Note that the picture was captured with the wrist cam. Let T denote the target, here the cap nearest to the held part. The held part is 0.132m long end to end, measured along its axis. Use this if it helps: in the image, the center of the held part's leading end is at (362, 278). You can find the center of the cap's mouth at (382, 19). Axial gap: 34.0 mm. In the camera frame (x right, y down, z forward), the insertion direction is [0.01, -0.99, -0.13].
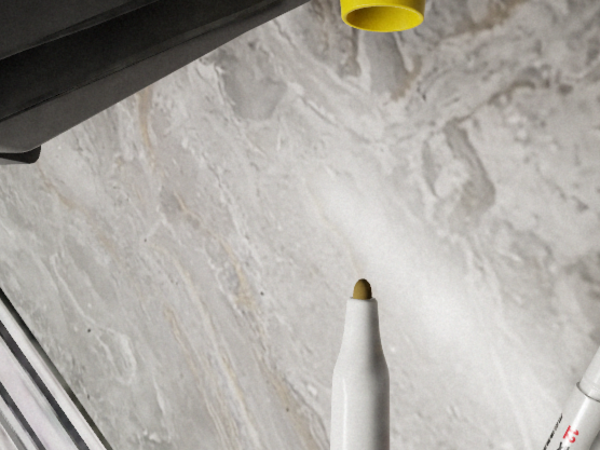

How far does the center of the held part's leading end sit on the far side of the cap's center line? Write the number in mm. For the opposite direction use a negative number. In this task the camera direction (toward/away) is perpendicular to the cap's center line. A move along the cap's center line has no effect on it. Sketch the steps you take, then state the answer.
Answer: Leading end at (362, 278), cap at (382, 19)
Gap along the axis ≈ 34.0 mm
Pushed straight in, it lands at (363, 12)
Its miss has a component of 6.7 px nearer to the camera
Scale that way ≈ 2.63 px/mm
Offset = 6.7 / 2.63 = 2.5 mm
Answer: -2.5
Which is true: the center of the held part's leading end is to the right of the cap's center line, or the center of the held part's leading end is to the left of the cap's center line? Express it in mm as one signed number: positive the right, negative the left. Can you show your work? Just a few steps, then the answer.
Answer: Leading end at (362, 278), cap at (382, 19)
Gap along the axis ≈ 34.0 mm
Pushed straight in, it lands at (363, 12)
Its miss has a component of 19.2 px to the left
Scale that way ≈ 7.71 px/mm
Offset = 19.2 / 7.71 = 2.5 mm
Answer: -2.5
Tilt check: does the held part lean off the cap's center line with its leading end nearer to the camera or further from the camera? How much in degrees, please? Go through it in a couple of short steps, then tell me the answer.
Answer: Leading end at (362, 278)
20 mm back along its center line: (360, 420)
If it were straight, that would be at (362, 421)
The difference has a component of 0.8 px further from the camera
At about 2.23 px/mm, that's 0.8 / 2.23 = 0.4 mm
Its back end leans asin(0.4 / 20) = 1° that way, so its leading end points nearer to the camera
Answer: 1° nearer
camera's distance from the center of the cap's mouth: 9.0 cm
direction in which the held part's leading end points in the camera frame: [0.02, -0.99, -0.15]
